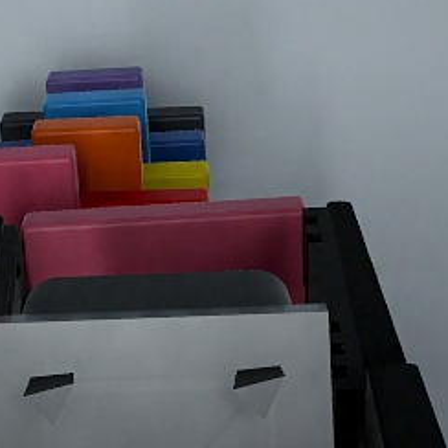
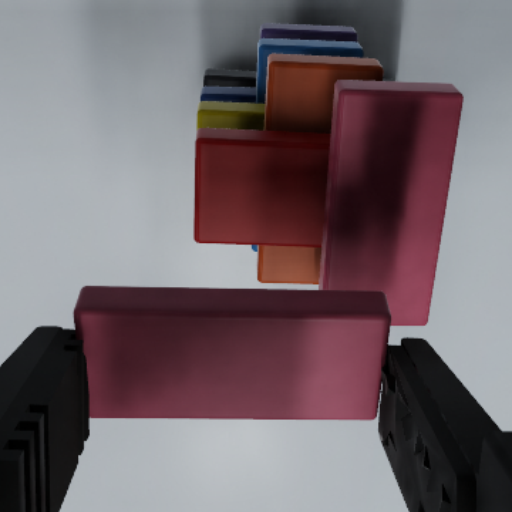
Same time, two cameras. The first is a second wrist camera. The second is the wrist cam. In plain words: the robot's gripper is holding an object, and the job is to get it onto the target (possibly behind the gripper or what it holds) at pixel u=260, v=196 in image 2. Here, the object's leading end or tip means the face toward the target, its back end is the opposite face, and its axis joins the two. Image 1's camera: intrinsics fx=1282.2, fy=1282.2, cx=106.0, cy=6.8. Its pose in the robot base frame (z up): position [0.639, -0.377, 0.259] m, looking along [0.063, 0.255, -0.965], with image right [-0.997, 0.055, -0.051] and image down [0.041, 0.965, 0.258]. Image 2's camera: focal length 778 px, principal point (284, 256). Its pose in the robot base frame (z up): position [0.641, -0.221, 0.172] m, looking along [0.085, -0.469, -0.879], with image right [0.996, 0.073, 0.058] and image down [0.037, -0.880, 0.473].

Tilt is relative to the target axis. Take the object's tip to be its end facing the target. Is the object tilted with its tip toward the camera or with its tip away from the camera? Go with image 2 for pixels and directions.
It's tilted 4° with its tip toward the camera.
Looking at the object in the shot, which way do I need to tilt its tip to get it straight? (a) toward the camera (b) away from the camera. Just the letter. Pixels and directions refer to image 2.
b
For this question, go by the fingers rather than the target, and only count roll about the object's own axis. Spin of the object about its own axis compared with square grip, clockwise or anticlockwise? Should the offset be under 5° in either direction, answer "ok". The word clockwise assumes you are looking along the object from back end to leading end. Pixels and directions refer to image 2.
ok
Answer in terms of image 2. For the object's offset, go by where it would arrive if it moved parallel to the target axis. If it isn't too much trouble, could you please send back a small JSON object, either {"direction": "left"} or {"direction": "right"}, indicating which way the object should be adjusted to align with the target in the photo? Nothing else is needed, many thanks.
{"direction": "right"}
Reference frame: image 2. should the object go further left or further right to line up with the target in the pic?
further right
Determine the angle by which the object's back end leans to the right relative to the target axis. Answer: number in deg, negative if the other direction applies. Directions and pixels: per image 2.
-1
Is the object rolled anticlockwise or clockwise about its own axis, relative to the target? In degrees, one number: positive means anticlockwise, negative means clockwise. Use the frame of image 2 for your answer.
+2
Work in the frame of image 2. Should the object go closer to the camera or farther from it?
Closer
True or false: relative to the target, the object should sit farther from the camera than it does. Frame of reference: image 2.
False
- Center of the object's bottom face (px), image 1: (167, 262)
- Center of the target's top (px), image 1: (148, 254)
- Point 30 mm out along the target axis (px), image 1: (144, 339)
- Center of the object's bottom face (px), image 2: (234, 340)
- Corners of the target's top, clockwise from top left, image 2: (193, 137), (333, 144), (321, 250), (191, 245)
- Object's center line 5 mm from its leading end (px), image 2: (233, 362)
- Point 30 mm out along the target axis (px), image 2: (267, 285)
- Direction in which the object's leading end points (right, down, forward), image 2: [-0.04, -0.53, 0.85]
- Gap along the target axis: 2.68 cm
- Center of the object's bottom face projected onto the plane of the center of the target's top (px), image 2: (233, 254)
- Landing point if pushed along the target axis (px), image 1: (168, 193)
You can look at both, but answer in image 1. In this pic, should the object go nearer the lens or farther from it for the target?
Farther
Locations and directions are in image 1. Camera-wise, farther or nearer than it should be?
Nearer
